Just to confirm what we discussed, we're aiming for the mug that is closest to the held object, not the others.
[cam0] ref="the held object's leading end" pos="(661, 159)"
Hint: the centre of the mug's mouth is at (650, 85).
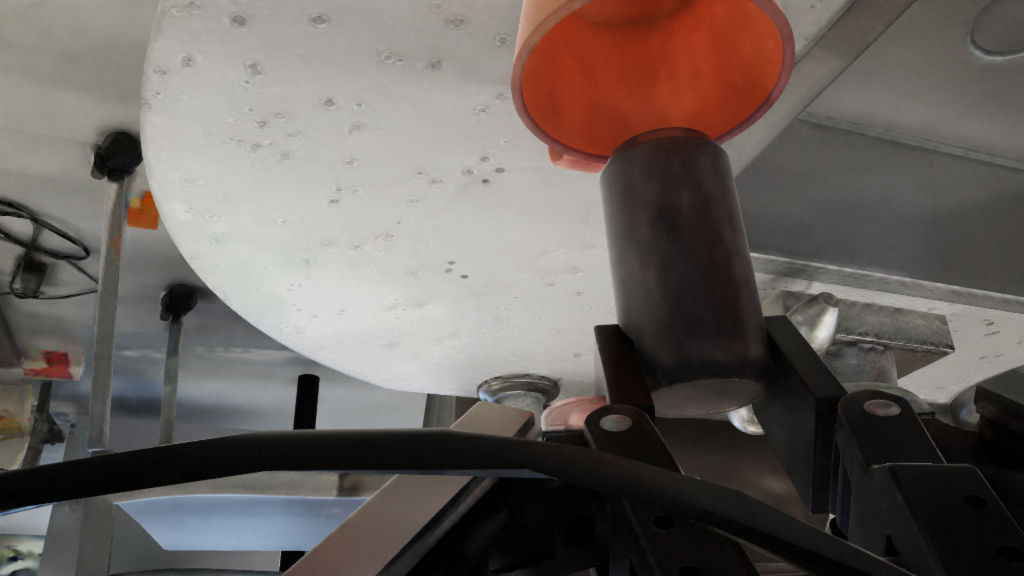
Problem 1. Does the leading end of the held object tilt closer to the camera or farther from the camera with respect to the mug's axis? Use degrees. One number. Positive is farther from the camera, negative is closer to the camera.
-2

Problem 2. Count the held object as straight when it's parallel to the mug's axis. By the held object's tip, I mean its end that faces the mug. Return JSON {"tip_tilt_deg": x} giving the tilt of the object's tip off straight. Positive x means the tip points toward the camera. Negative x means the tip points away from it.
{"tip_tilt_deg": 2}

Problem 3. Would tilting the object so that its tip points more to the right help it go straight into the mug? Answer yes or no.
yes

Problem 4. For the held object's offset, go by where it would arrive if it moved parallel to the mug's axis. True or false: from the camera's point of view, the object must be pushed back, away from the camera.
False

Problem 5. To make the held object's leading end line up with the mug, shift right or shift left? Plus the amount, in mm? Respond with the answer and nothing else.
0.2 mm left

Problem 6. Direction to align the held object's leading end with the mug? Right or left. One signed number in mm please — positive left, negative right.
0.2

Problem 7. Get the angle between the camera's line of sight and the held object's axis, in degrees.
57

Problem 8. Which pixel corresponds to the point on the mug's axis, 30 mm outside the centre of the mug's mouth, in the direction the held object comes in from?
(666, 209)

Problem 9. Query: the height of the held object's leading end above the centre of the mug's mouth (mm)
6.9

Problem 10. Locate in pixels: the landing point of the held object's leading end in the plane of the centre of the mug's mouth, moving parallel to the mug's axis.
(658, 134)
